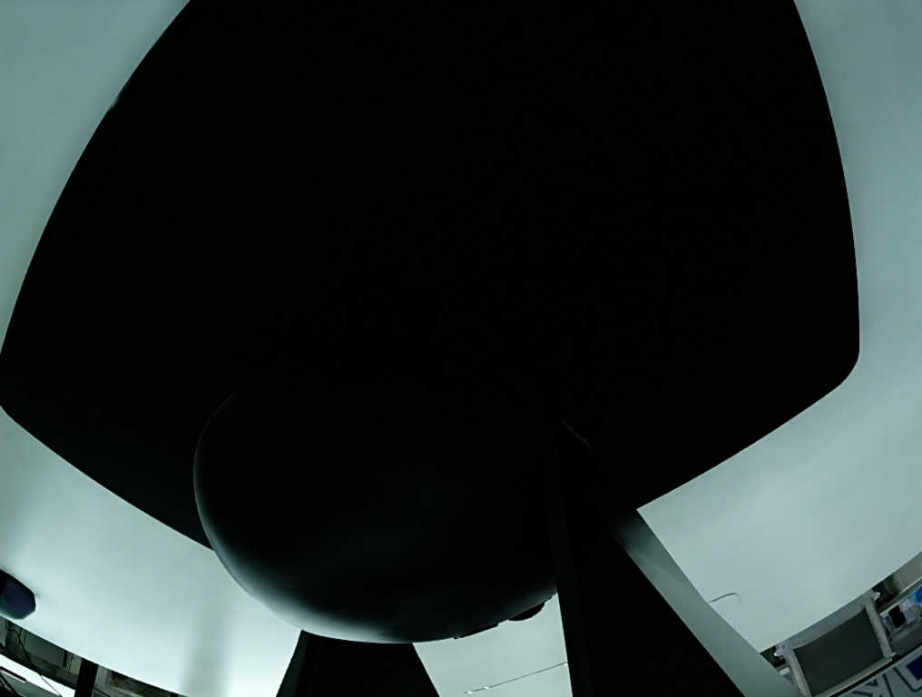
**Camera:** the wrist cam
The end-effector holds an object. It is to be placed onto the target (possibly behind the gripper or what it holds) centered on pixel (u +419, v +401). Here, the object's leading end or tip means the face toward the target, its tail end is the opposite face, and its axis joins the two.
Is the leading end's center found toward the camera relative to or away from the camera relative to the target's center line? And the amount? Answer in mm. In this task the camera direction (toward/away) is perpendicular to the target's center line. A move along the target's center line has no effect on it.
Toward, 1 mm
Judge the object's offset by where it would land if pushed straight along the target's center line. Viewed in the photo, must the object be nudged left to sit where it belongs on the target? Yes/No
Yes
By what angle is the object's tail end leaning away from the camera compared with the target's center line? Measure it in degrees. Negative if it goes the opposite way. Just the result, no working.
8
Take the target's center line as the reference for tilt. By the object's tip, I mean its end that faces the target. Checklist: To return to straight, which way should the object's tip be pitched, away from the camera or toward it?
The tip should be pitched 8° away from the camera.
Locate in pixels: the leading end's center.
(425, 478)
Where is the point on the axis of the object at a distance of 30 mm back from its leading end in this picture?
(446, 610)
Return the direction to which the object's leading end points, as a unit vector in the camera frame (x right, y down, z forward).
[-0.18, -0.71, 0.68]
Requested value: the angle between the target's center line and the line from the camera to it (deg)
44 deg
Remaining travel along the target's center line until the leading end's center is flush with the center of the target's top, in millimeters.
25 mm
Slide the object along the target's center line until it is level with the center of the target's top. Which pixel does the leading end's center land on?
(422, 400)
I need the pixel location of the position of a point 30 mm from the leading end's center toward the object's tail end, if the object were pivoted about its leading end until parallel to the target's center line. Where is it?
(430, 605)
